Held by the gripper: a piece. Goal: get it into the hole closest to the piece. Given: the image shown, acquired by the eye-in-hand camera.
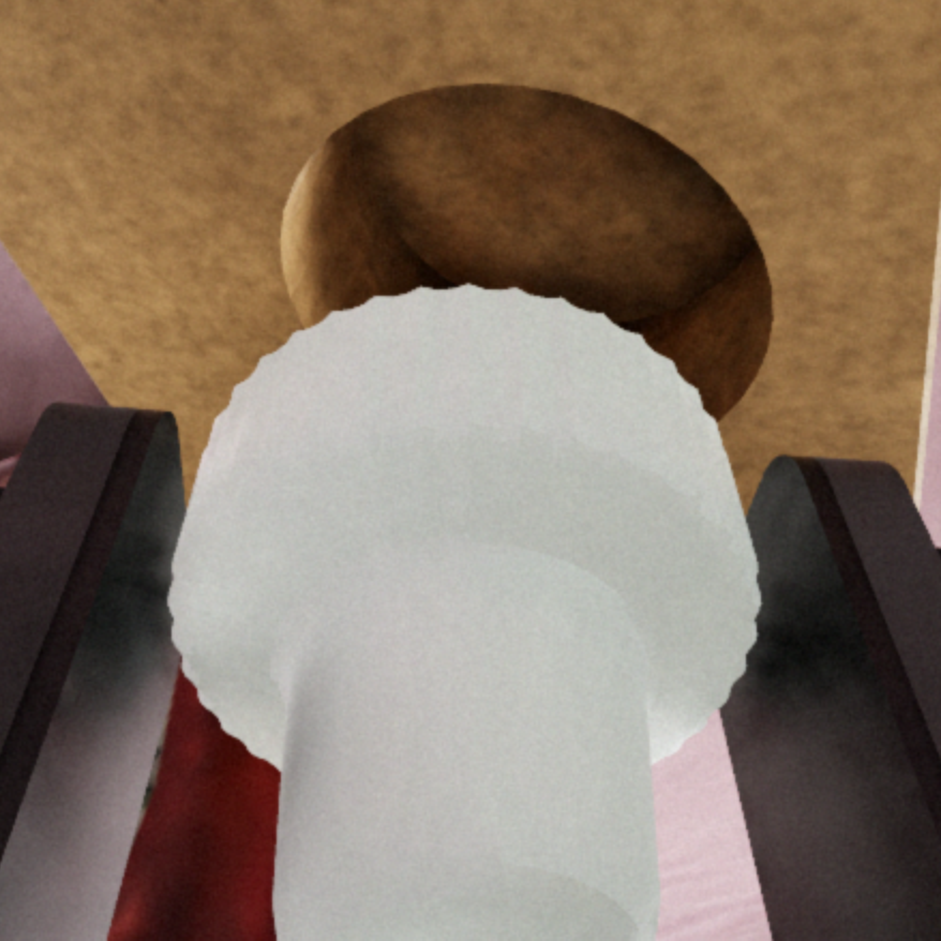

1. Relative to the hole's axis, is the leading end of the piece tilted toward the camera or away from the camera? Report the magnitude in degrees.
15° away
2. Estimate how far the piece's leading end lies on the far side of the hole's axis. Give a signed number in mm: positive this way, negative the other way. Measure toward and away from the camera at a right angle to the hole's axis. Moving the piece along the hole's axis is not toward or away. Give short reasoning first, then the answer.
Leading end at [466, 507], hole at [517, 308]
Gap along the axis ≈ 17.1 mm
Pushed straight in, it lands at [513, 353]
Its miss has a component of 45.0 px away from the camera
Scale that way ≈ 8.37 px/mm
Offset = 45.0 / 8.37 = 5.4 mm
Final answer: 5.4
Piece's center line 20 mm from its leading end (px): [467, 726]
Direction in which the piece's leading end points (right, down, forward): [-0.02, -0.57, 0.82]
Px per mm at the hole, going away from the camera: 8.8
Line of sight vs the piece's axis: 41°
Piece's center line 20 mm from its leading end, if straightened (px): [390, 755]
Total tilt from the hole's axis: 19°
